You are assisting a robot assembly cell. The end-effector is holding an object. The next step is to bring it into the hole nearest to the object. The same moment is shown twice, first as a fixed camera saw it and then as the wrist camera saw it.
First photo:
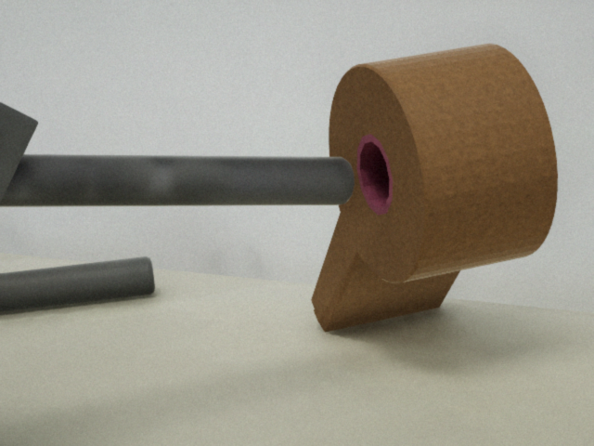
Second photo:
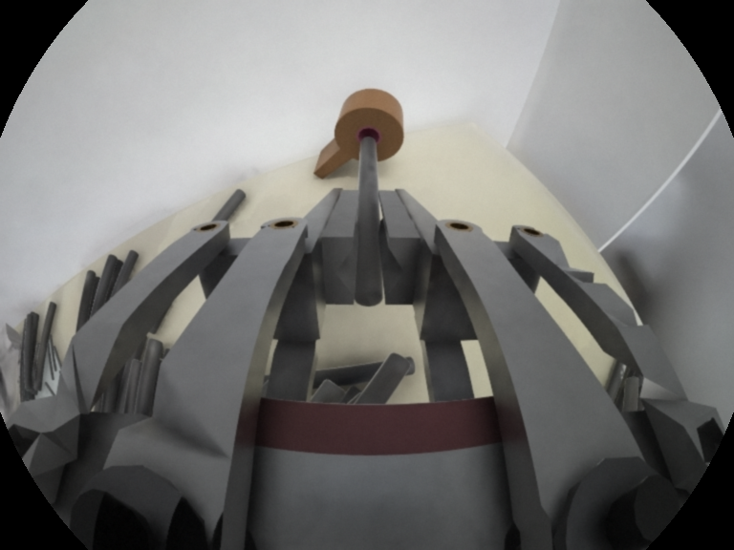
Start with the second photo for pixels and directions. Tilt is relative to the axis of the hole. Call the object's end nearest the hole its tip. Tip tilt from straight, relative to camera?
11° away from the camera.
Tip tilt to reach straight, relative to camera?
11° toward the camera.
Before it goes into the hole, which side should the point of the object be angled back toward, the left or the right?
It should be angled back toward the right.
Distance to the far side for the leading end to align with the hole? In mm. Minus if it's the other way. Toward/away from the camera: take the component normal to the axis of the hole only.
0
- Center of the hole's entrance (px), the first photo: (374,174)
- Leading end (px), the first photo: (345,181)
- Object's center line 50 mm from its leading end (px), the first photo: (145,180)
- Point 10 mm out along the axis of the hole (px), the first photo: (335,181)
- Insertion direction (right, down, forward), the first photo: [0.91, -0.18, 0.37]
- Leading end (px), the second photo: (368,142)
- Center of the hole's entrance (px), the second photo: (368,136)
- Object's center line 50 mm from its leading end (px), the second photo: (368,178)
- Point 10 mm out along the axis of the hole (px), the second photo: (367,144)
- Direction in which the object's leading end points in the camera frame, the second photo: [0.00, -0.79, 0.61]
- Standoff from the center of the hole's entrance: 7 mm
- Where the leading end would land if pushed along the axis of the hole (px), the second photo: (369,137)
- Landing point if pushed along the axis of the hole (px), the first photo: (374,175)
